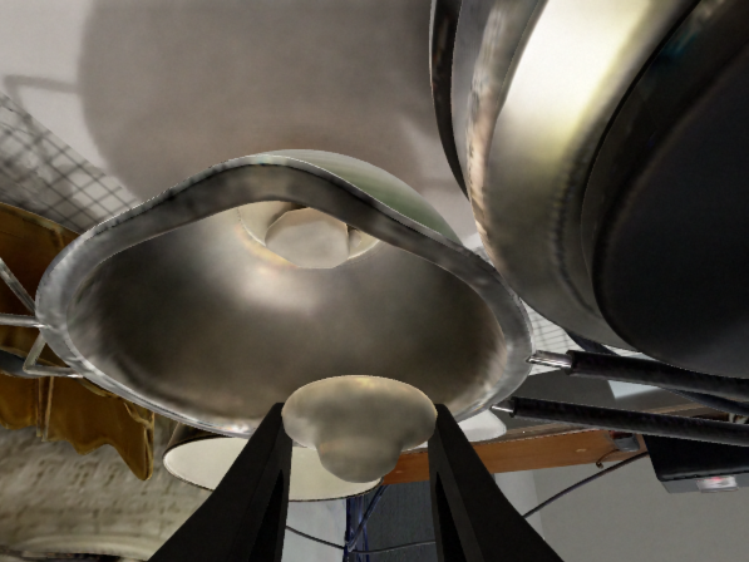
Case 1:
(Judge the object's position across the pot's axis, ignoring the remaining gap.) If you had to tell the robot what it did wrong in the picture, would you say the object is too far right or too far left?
I'd say it's too far right.

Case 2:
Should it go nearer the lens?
No

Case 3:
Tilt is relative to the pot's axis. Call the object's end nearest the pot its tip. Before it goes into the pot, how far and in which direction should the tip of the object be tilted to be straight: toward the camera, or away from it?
2° toward the camera
